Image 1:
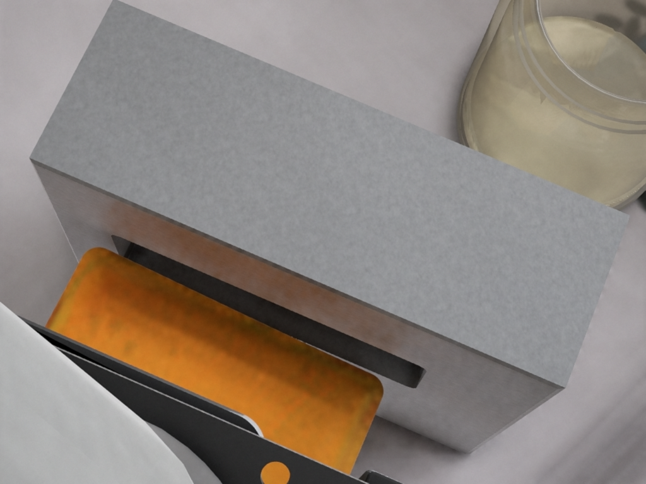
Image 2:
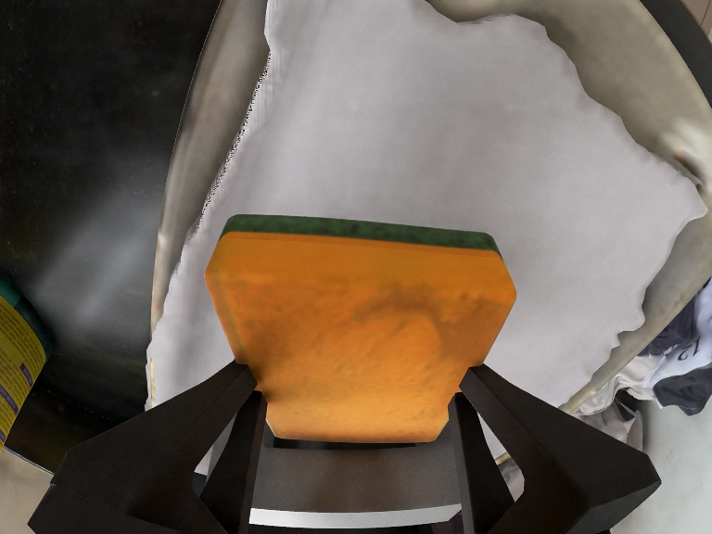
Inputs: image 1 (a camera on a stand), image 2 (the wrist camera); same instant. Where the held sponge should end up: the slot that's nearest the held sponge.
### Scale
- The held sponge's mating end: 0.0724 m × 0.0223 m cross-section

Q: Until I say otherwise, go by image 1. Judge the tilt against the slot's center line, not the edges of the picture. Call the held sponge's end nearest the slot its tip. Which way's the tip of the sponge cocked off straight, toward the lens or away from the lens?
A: Away

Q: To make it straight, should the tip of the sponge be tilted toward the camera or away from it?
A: The tip should be tilted 7° toward the camera.

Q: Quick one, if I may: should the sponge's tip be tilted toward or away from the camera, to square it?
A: Toward

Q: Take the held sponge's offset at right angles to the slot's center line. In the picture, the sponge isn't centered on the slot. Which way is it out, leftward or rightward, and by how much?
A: Leftward, 5 mm

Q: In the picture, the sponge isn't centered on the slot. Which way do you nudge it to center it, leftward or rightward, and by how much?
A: Rightward, 5 mm

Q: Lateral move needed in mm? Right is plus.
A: 5 mm

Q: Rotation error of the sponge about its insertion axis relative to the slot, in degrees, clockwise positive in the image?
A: +2

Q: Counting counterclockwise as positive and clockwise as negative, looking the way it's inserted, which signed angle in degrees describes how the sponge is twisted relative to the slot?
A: -2°

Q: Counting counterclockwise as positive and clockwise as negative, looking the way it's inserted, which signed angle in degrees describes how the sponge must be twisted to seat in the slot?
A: 2°
